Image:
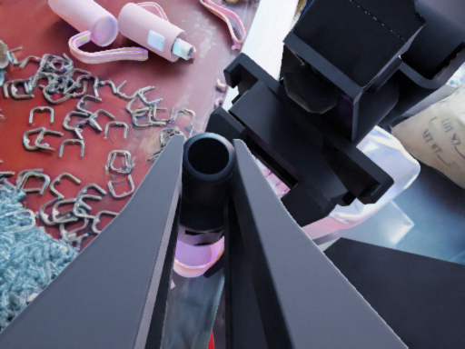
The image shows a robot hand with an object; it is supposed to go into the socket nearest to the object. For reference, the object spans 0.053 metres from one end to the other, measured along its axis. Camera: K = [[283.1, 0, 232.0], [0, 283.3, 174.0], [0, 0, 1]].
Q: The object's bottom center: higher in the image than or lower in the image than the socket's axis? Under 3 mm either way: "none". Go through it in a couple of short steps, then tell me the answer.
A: Bottom at [198, 214], socket at [195, 238]
Gap along the axis ≈ 31.3 mm
Pushed straight in, it lands at [195, 230]
Its miss has a component of 7.5 px up in the image
Scale that way ≈ 1.95 px/mm
Offset = 7.5 / 1.95 = 3.8 mm
Final answer: Higher
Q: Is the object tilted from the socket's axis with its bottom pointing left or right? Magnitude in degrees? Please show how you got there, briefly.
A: Bottom at [198, 214]
50 mm back along its center line: [207, 160]
If it were straight, that would be at [210, 163]
The difference has a component of 2.7 px left
At about 3.87 px/mm, that's 2.7 / 3.87 = 0.7 mm
Its upper end leans asin(0.7 / 50) = 1° that way, so its bottom points right
Final answer: Right, 1°
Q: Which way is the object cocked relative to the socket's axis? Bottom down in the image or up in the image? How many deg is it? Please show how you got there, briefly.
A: Bottom at [198, 214]
50 mm back along its center line: [207, 160]
If it were straight, that would be at [210, 163]
The difference has a component of 3.0 px up in the image
At about 3.48 px/mm, that's 3.0 / 3.48 = 0.9 mm
Its upper end leans asin(0.9 / 50) = 1° that way, so its bottom points down in the image
Final answer: Down, 1°
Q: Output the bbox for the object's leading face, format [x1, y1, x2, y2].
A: [165, 184, 231, 248]
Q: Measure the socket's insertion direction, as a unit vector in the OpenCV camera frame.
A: [-0.17, 0.39, 0.90]
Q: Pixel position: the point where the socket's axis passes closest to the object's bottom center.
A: [199, 223]
